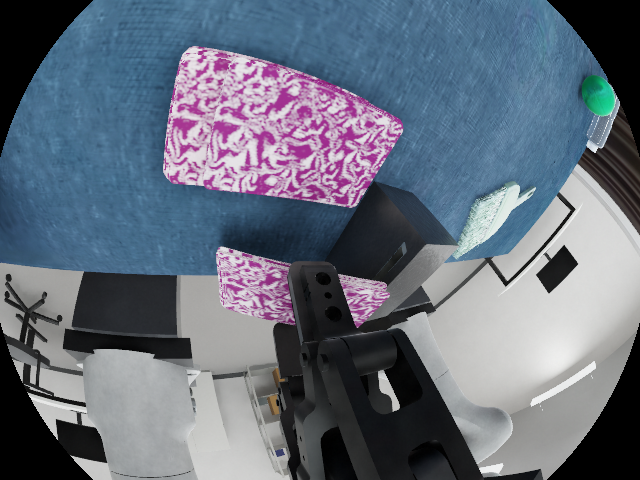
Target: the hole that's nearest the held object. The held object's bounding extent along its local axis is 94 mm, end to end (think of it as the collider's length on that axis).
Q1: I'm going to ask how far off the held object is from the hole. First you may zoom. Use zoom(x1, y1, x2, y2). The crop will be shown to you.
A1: zoom(170, 170, 460, 460)
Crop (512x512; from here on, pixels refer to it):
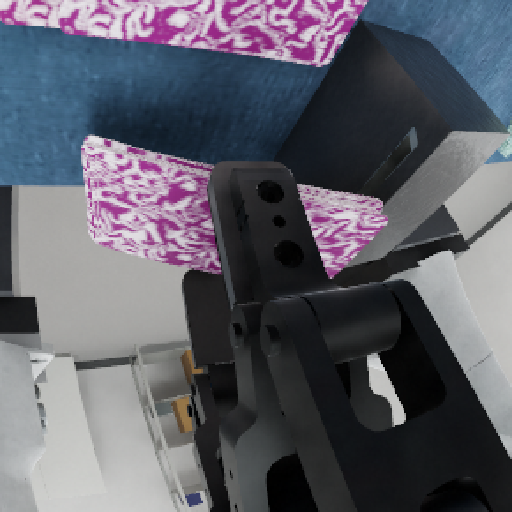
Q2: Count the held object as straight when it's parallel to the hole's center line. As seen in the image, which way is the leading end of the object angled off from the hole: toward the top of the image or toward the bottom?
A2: bottom
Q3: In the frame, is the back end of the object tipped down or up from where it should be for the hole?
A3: up
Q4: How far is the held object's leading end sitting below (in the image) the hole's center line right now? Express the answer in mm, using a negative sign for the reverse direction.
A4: +19
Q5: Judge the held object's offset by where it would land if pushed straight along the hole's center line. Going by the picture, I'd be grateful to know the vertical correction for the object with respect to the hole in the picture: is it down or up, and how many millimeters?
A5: Up, 19 mm
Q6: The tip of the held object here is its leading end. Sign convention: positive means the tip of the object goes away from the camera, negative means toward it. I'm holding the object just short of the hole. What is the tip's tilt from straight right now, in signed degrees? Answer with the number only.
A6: -18
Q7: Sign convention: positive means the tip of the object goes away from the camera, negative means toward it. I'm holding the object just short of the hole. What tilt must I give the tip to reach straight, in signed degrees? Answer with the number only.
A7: 18
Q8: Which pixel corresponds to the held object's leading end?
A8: (353, 254)
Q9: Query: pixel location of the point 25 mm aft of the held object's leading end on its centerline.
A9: (286, 244)
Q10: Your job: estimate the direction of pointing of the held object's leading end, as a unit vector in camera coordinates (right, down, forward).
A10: [0.96, 0.23, 0.15]
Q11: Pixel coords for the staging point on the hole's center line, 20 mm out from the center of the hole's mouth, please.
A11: (316, 203)
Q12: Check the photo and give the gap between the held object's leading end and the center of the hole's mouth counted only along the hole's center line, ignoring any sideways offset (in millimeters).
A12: 3
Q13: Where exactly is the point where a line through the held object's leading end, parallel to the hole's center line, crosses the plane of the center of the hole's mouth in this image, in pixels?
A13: (360, 253)
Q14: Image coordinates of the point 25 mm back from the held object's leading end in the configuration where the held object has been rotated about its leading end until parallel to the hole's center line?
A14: (295, 267)
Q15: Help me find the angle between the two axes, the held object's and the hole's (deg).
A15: 25
